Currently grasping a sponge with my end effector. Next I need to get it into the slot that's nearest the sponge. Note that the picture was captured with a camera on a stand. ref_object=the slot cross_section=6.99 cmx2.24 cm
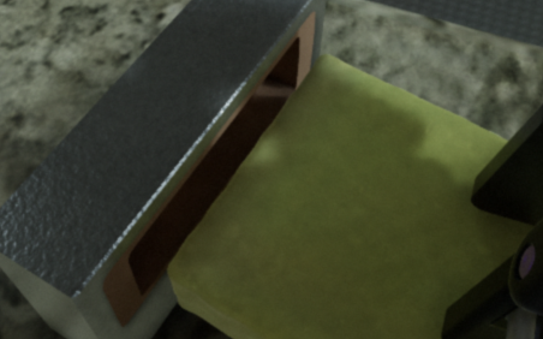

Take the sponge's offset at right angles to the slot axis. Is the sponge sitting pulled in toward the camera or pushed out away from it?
Pushed out away from the camera, 3.9 mm.
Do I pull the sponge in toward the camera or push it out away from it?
Pull it in toward the camera, 3.9 mm.
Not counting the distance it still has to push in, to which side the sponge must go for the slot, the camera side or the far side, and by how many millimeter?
To the camera side, 3.9 mm.
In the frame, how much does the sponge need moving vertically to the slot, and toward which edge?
0.7 mm, toward the bottom edge
